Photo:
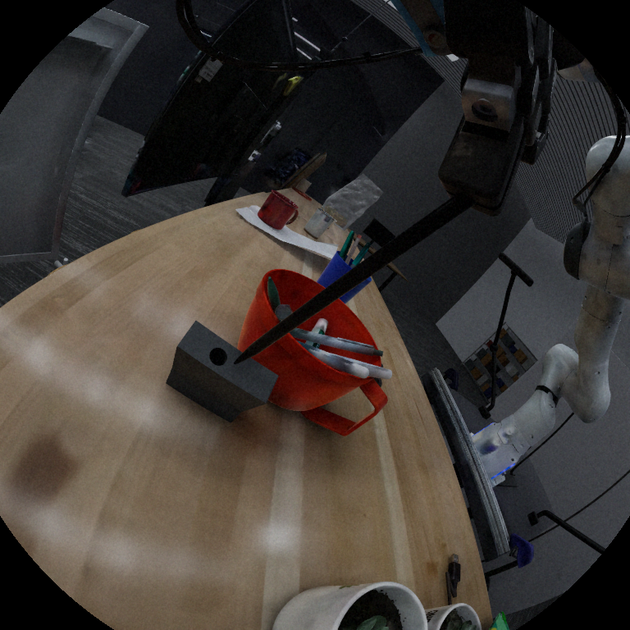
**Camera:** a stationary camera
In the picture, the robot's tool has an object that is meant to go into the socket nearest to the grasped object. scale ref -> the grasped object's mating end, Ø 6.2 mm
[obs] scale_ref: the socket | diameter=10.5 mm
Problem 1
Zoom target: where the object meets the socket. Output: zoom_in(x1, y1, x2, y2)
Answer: zoom_in(180, 320, 280, 420)
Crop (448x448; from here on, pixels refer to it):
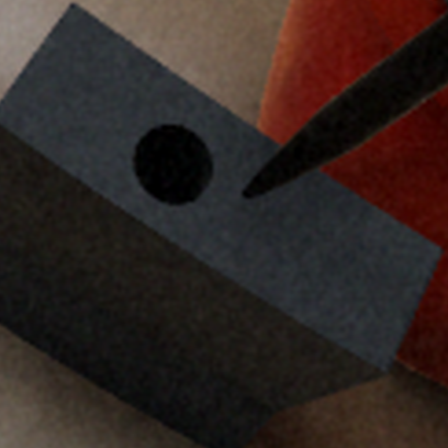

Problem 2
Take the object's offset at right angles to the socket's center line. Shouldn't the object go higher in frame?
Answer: Yes

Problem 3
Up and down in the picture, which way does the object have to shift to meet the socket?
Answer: Up

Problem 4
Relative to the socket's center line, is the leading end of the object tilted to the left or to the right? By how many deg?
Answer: left, 12 degrees

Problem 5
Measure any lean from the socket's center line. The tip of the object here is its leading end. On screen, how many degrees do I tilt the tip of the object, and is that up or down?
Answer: 9°, up

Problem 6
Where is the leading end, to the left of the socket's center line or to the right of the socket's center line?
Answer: right

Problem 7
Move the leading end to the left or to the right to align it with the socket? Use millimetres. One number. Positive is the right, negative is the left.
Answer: -10
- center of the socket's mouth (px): (173, 164)
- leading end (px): (248, 193)
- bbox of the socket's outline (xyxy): [133, 124, 212, 204]
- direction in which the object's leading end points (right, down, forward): [-0.70, 0.48, 0.52]
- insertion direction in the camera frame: [-0.54, 0.42, 0.73]
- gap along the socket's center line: 2 mm
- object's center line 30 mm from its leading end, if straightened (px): (329, 116)
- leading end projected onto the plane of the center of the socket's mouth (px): (242, 198)
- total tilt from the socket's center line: 15 degrees
